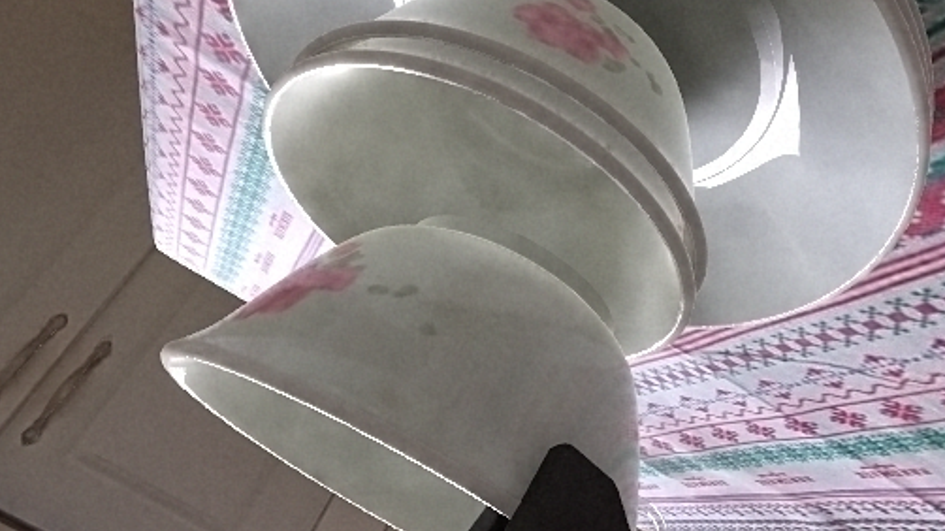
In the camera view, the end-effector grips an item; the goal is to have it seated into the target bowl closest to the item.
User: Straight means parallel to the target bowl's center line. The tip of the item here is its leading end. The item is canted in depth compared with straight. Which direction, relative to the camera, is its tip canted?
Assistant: Toward the camera
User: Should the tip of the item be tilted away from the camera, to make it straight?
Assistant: Yes
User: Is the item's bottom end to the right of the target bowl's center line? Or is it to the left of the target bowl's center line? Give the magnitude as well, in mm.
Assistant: 14.7 mm right
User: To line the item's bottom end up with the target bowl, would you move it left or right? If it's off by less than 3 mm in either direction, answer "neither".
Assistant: left
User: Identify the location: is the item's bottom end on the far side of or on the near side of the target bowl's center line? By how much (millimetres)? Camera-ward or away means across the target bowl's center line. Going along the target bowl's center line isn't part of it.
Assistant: 4.5 mm to the far side
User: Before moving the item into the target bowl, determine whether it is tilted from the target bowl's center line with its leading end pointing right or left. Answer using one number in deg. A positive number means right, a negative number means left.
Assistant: 2
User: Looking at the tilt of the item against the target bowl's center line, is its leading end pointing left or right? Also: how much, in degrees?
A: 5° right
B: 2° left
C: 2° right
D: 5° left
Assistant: C
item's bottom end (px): (509, 289)
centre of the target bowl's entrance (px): (464, 239)
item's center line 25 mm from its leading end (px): (459, 378)
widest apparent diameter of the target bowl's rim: 446 px
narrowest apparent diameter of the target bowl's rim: 213 px
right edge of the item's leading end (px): (606, 345)
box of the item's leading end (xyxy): [411, 215, 613, 352]
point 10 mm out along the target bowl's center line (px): (446, 273)
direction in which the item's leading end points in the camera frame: [0.44, -0.78, 0.45]
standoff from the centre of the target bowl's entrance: 4.1 mm
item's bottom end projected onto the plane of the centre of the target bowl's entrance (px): (515, 275)
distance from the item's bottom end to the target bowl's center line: 15.4 mm
